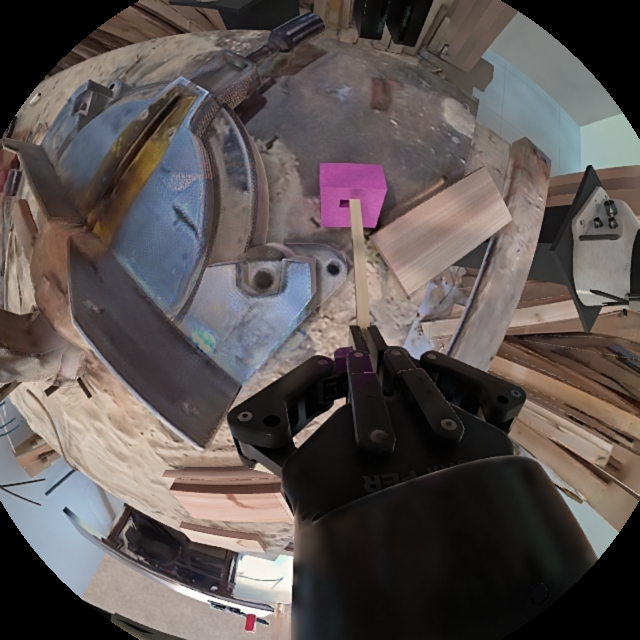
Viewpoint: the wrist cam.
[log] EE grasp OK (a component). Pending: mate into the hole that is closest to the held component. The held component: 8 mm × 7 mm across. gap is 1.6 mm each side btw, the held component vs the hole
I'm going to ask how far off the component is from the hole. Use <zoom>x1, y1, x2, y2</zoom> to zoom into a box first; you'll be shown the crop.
<zoom>310, 160, 410, 260</zoom>
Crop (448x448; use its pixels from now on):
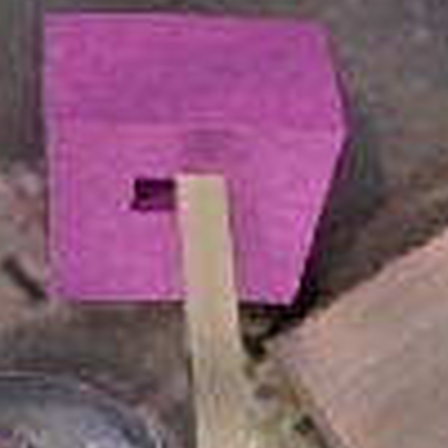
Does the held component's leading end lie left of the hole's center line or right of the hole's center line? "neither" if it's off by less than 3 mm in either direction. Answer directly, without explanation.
Right
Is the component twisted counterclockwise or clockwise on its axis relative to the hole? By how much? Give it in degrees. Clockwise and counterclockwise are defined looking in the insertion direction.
Can't tell exactly from this view: somewhere between 32° clockwise and 7° counterclockwise. A closer look or another angle would help.
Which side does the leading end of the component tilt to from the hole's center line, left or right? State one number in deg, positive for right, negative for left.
0
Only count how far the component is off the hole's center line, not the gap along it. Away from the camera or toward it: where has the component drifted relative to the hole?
Toward it
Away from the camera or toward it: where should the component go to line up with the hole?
Away from it
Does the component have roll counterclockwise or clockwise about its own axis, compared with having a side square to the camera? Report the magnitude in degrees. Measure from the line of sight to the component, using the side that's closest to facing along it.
Hard to tell from this view: probably between 32° clockwise and 7° counterclockwise. A closer look or another angle would help.
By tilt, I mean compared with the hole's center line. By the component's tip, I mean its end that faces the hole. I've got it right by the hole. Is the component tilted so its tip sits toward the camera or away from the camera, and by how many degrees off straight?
Tip toward the camera, 6°
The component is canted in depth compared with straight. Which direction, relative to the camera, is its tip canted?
Toward the camera
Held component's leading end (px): (198, 185)
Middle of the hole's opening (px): (162, 196)
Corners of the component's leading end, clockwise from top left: (176, 174), (222, 174), (218, 196), (173, 196)
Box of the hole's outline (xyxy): [131, 178, 195, 213]
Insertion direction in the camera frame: [-0.01, -0.97, 0.24]
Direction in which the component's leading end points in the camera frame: [-0.02, -0.99, 0.14]
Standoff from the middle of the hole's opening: 7.9 mm
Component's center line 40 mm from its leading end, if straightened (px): (217, 377)
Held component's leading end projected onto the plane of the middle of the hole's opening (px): (194, 153)
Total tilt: 6°
